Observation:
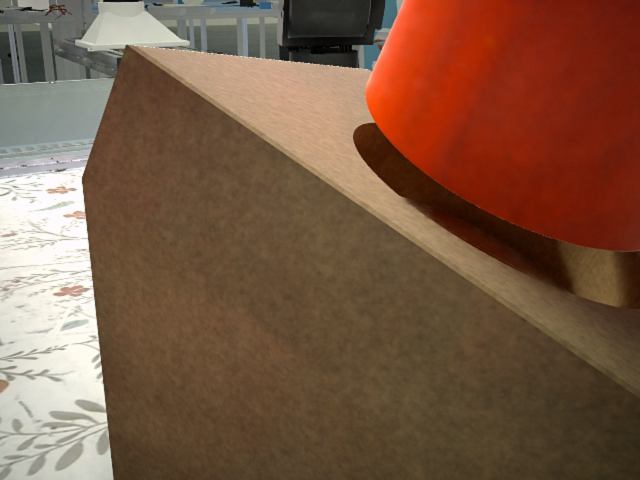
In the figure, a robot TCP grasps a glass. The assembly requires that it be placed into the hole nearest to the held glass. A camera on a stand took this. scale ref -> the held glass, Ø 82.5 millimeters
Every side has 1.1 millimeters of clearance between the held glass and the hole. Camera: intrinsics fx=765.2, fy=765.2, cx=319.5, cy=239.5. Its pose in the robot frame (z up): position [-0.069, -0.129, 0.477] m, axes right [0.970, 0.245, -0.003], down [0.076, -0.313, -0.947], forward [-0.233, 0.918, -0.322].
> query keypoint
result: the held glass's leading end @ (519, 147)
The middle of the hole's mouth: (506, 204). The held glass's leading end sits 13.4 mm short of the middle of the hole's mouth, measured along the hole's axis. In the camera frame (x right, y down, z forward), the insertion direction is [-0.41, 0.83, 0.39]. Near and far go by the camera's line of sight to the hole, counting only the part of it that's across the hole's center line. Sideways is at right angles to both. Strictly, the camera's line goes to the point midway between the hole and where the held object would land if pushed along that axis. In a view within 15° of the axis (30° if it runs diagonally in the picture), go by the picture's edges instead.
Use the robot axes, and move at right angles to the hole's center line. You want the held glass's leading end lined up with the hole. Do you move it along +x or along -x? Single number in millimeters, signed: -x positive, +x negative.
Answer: -3.6
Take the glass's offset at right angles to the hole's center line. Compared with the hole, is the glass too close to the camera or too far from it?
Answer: Too far
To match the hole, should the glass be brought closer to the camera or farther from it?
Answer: Closer
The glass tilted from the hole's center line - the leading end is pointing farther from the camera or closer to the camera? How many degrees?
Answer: 10.7 degrees farther
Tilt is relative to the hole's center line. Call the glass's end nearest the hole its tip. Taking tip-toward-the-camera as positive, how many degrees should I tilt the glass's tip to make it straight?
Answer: 10.7 degrees
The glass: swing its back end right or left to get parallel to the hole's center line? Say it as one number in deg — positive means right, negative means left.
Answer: 1.4
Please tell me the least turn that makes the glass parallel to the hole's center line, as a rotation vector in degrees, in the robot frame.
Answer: [-9, 3, 4]
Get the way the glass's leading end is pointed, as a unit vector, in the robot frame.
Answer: [-0.37, 0.18, -0.91]
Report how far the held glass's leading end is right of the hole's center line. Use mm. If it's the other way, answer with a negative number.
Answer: -4.4
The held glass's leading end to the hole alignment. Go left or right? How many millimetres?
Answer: 4.4 mm right
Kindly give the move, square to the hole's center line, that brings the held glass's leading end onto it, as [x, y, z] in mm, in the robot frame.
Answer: [3.6, -4.5, -1.7]
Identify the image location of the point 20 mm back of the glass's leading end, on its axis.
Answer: (558, 75)
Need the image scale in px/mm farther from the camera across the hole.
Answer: 1.0
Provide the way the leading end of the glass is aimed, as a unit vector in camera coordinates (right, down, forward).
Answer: [-0.32, 0.78, 0.55]
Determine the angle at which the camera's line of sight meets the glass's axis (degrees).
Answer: 69.2
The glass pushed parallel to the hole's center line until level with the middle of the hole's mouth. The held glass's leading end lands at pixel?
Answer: (492, 192)
